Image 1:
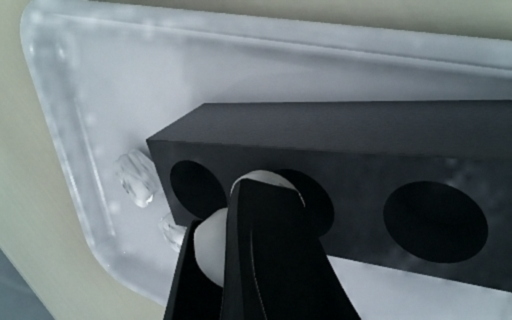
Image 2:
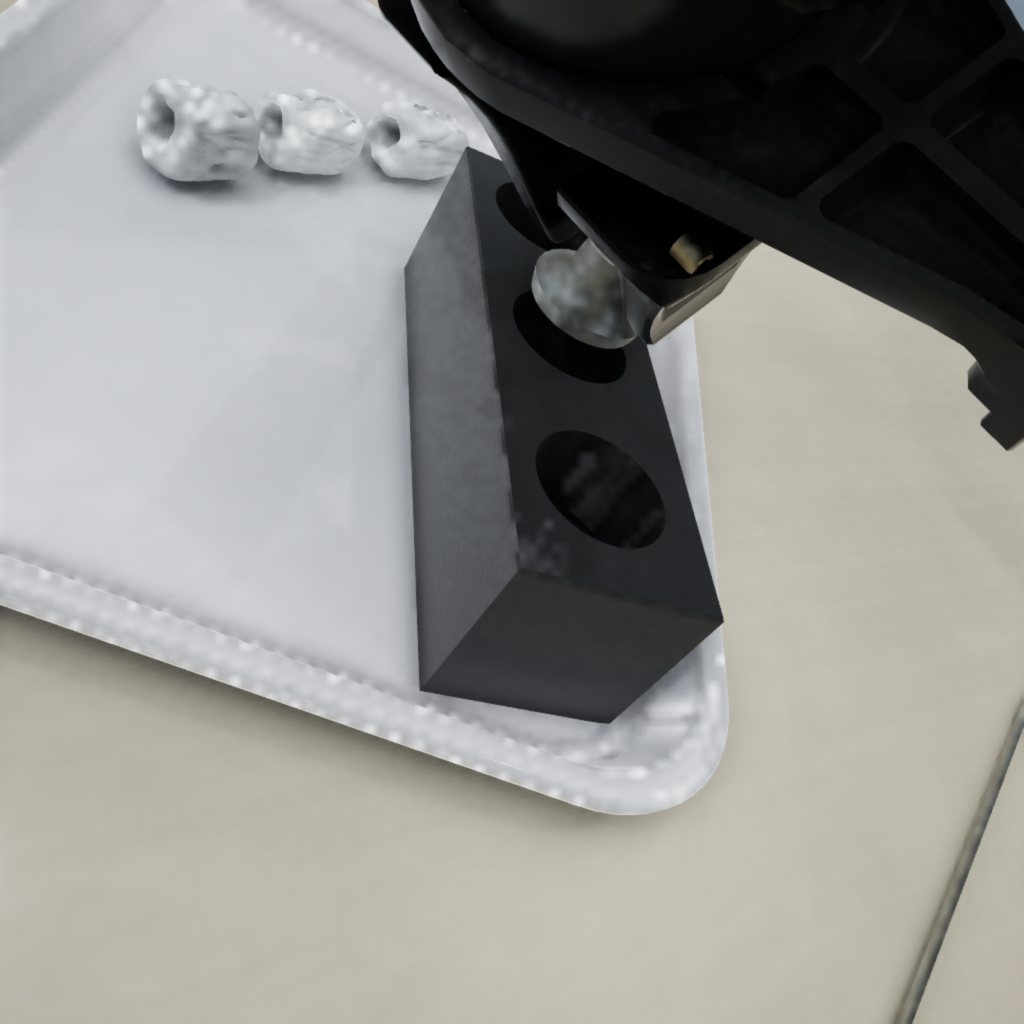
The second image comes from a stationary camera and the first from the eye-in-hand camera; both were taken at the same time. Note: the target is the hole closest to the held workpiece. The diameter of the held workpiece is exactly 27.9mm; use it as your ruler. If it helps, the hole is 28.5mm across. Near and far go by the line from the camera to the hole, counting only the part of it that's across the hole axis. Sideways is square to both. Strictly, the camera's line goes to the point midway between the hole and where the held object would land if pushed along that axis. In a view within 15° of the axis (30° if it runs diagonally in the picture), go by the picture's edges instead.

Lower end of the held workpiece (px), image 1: (270, 202)
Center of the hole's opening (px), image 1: (295, 204)
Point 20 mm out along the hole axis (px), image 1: (267, 239)
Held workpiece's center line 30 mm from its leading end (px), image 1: (226, 260)
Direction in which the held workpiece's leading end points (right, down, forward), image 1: [0.47, -0.51, 0.72]
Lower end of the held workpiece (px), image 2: (583, 306)
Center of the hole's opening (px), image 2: (570, 335)
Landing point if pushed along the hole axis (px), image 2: (575, 317)
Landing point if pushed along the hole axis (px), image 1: (275, 196)
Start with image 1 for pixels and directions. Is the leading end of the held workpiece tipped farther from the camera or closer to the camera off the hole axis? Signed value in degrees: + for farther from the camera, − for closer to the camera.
0
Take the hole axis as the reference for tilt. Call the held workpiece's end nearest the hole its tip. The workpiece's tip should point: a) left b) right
b
